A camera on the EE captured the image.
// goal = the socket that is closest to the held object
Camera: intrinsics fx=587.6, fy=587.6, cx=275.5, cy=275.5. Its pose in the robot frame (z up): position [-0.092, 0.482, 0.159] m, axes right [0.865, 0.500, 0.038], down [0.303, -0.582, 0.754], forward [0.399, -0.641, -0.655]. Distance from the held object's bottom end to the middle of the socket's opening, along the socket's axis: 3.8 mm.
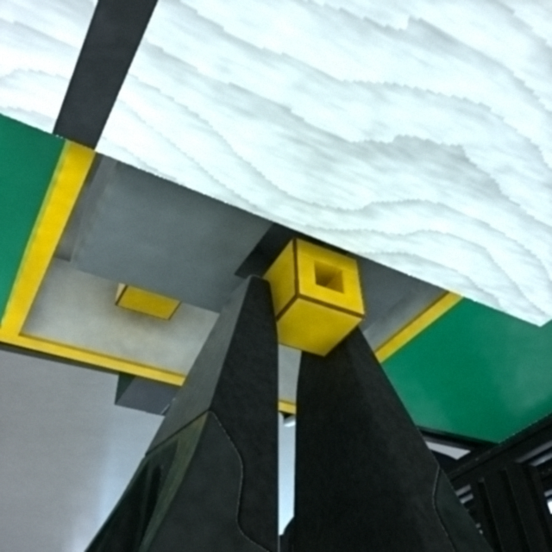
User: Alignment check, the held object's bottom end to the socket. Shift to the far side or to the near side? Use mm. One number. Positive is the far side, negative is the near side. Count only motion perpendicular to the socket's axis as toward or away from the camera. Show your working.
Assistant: Leading end at (307, 269), socket at (290, 262)
Gap along the axis ≈ 3.8 mm
Pushed straight in, it lands at (306, 255)
Its miss has a component of 6.1 px to the near side
Scale that way ≈ 3.41 px/mm
Offset = 6.1 / 3.41 = 1.8 mm
So: +1.8
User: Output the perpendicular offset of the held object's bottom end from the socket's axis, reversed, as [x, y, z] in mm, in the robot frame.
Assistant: [-1.7, -3.3, 0.0]
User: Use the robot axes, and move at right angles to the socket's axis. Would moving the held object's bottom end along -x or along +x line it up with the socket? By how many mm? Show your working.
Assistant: Move right ≈ -3.3 mm, along [0.82, 0.57, 0.00]
Move to the far side ≈ 1.8 mm, along [0.57, -0.82, 0.00]
x: -3.3 × 0.82 + 1.8 × 0.57 = -1.7 mm
So: -x, 1.7 mm
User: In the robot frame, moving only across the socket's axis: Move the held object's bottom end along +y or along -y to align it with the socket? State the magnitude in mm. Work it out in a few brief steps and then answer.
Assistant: Move right ≈ -3.3 mm, along [0.82, 0.57, 0.00]
Move to the far side ≈ 1.8 mm, along [0.57, -0.82, 0.00]
y: -3.3 × 0.57 + 1.8 × -0.82 = -3.4 mm
So: -y, 3.4 mm
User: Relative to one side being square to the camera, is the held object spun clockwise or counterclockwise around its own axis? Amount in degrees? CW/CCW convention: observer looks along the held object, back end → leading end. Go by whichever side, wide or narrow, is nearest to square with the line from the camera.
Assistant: clockwise, 33°
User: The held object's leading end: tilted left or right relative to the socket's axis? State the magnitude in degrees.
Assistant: right, 1°
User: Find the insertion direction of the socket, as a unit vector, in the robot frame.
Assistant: [0.00, 0.00, -1.00]
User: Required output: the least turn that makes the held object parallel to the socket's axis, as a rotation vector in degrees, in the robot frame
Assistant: [0, 1, 0]
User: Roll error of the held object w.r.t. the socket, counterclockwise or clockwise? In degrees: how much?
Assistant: counterclockwise, 2°
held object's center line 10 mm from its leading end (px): (310, 310)
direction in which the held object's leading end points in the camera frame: [-0.02, -0.75, 0.66]
